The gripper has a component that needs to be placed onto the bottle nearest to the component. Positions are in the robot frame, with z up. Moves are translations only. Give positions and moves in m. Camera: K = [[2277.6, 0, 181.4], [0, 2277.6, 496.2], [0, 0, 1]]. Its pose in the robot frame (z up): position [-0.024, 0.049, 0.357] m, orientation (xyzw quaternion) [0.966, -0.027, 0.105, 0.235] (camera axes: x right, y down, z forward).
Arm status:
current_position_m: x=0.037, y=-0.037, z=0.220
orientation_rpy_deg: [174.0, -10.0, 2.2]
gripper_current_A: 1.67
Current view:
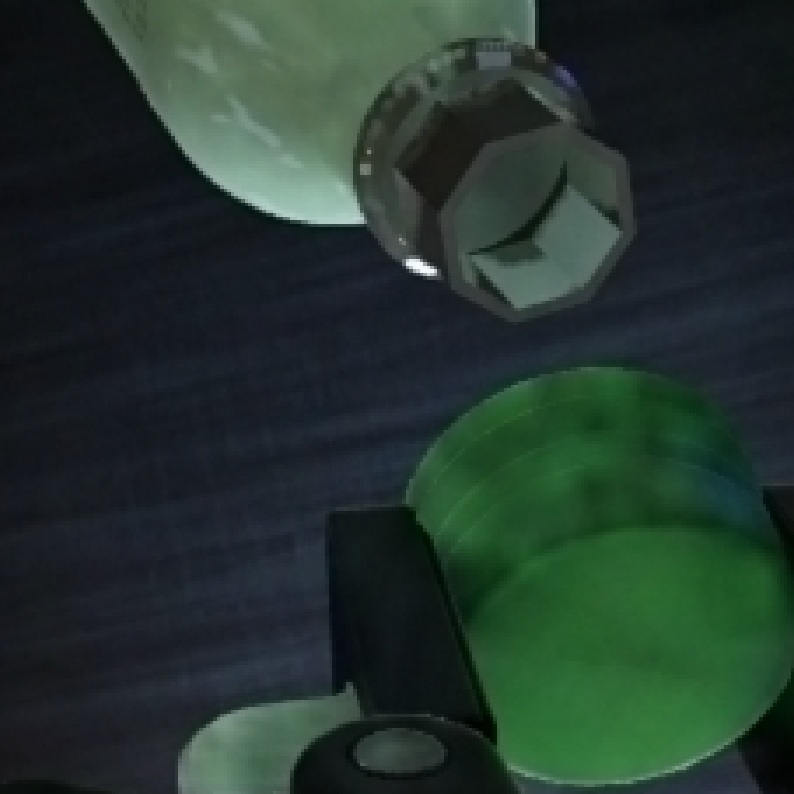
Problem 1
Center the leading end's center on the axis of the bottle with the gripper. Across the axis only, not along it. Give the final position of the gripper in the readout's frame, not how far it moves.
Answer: x=0.055, y=-0.037, z=0.220
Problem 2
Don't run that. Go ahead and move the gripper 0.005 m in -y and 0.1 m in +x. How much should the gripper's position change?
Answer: x=0.100, y=-0.005, z=0.000
